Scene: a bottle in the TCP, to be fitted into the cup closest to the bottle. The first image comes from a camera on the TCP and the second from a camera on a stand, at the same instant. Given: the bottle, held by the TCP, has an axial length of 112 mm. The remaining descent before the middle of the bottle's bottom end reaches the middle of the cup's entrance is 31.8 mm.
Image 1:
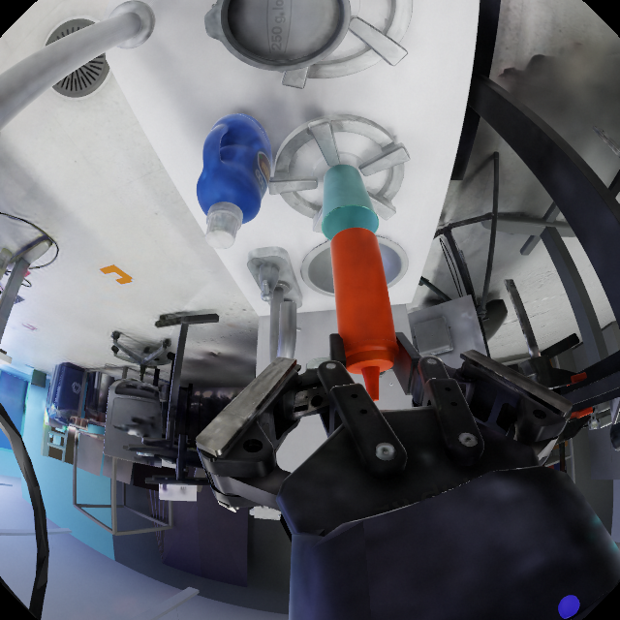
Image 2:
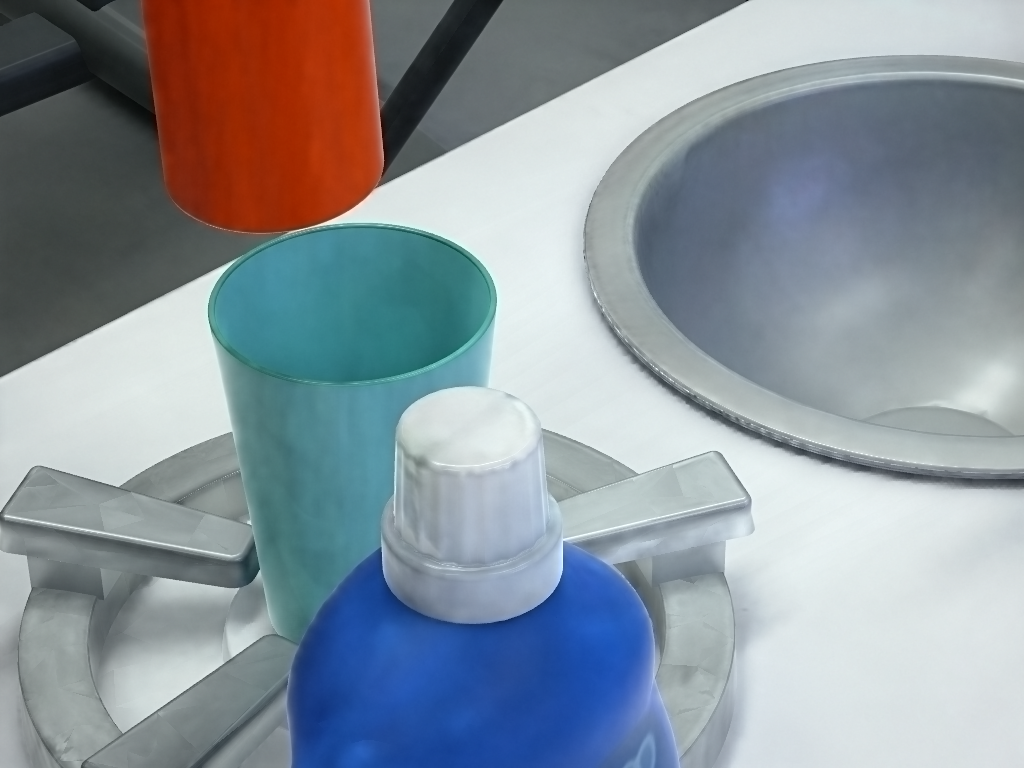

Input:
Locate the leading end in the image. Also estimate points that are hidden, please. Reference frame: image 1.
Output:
(354, 243)
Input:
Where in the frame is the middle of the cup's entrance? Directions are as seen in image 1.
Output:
(350, 226)
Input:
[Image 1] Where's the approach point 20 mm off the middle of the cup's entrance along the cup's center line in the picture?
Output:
(353, 244)
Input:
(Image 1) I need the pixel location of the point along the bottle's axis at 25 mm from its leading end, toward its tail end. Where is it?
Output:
(358, 270)
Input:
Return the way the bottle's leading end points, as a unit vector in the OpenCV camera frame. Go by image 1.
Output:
[-0.02, -0.87, 0.49]
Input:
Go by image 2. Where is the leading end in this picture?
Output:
(275, 174)
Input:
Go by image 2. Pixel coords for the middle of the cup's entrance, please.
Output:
(352, 300)
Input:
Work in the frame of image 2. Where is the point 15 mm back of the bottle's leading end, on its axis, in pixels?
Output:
(266, 94)
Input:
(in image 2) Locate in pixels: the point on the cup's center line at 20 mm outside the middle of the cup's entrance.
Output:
(347, 200)
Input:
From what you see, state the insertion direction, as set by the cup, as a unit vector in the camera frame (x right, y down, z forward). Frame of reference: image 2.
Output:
[0.01, 0.81, 0.59]
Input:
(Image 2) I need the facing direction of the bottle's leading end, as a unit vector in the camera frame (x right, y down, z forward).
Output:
[0.04, 0.79, 0.61]
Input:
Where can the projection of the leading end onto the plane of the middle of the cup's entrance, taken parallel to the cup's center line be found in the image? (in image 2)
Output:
(286, 337)
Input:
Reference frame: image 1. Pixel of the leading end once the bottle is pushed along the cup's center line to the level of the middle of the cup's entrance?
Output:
(349, 213)
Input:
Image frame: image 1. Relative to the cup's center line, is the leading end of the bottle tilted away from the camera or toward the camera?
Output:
away
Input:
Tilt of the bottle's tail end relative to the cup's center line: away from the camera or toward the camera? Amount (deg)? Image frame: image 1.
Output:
2 degrees toward
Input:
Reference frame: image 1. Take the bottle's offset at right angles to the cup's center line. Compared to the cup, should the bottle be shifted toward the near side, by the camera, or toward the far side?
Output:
Toward the far side, 14.9 mm.
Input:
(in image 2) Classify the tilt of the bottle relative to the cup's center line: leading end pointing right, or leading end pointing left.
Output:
right
